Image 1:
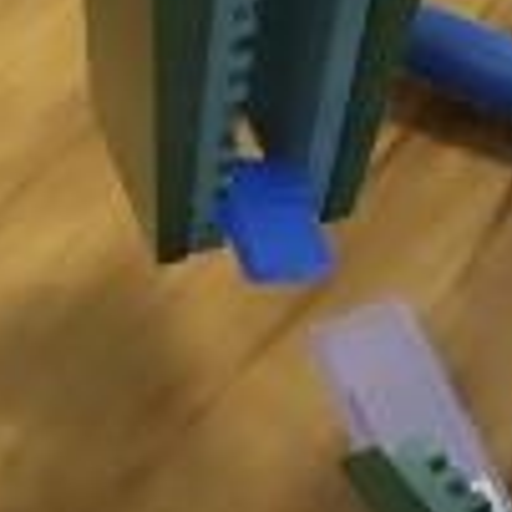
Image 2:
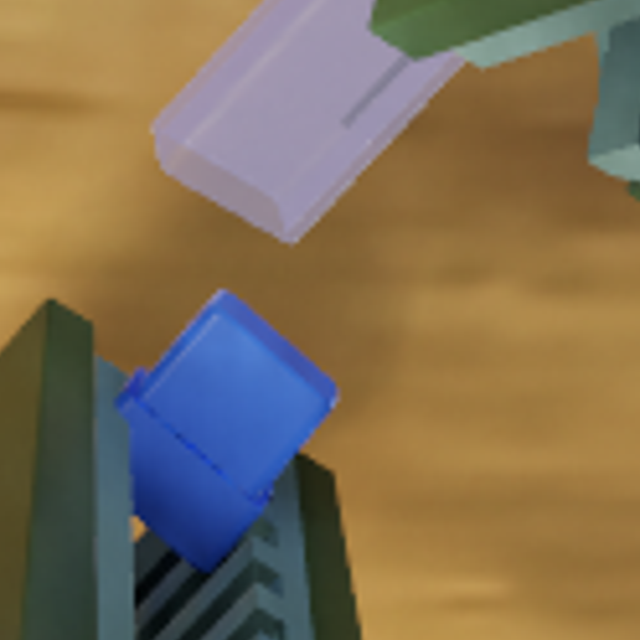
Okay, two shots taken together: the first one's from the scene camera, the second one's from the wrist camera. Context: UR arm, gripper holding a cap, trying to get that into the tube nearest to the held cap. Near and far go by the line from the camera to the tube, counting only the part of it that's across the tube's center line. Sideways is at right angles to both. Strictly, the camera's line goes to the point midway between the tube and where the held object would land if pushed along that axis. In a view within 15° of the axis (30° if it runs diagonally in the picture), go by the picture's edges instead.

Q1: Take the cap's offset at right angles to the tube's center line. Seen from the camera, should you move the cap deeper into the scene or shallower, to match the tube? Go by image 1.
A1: Deeper

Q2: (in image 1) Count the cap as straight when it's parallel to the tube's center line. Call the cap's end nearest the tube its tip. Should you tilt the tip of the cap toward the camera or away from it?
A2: toward

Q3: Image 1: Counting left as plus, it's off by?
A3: 3.7 mm
